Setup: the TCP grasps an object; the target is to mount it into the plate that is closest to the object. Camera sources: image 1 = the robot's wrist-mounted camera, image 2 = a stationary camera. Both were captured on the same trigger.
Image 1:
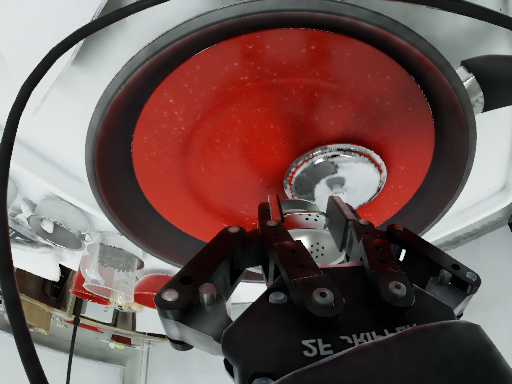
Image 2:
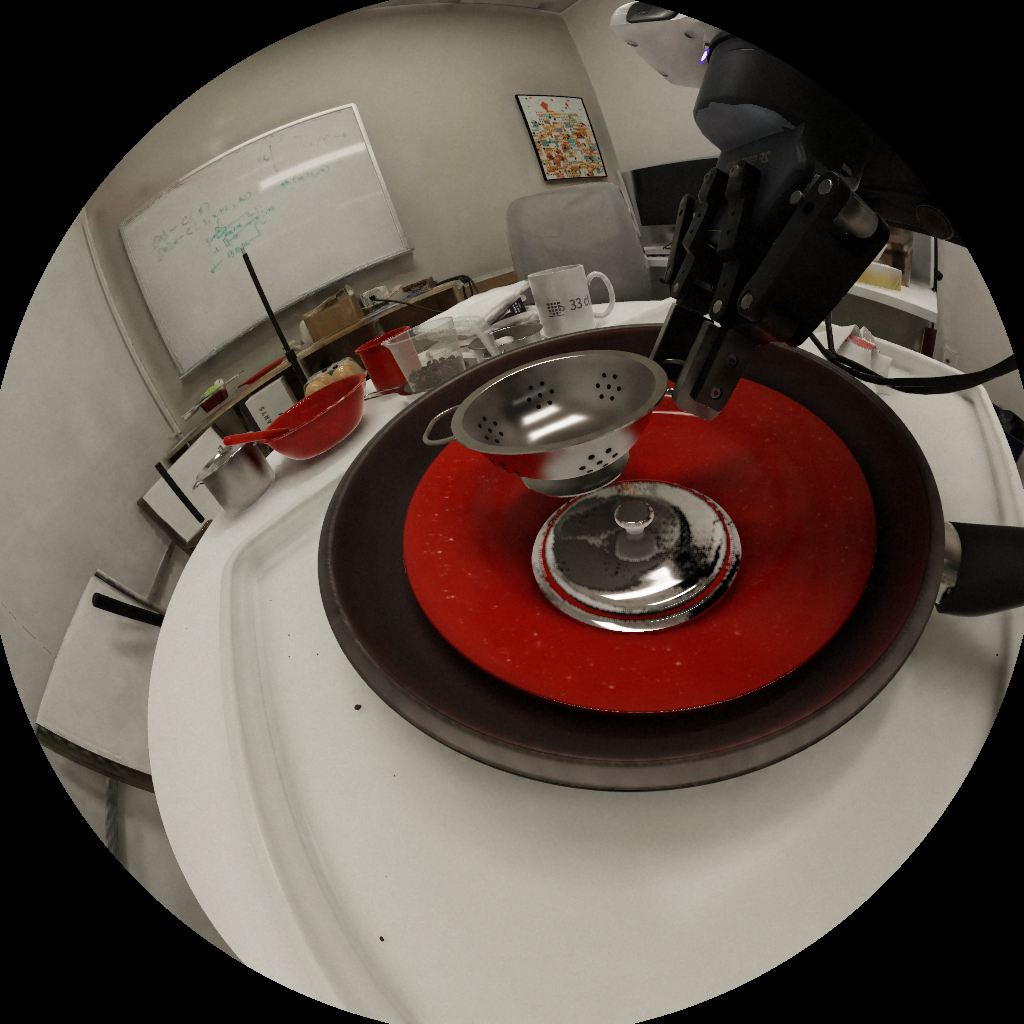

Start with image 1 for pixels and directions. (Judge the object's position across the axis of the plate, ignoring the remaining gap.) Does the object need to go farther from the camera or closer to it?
Closer to the camera, by 33.0 mm.

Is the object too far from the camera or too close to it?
Too far from the camera, by 33.0 mm.

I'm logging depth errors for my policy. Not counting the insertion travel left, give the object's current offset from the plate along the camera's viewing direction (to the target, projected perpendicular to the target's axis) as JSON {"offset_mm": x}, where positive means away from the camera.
{"offset_mm": 33.0}

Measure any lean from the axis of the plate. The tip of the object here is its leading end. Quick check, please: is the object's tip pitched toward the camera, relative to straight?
Yes

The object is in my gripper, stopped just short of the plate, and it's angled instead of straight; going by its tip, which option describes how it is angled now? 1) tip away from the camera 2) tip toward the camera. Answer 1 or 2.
2
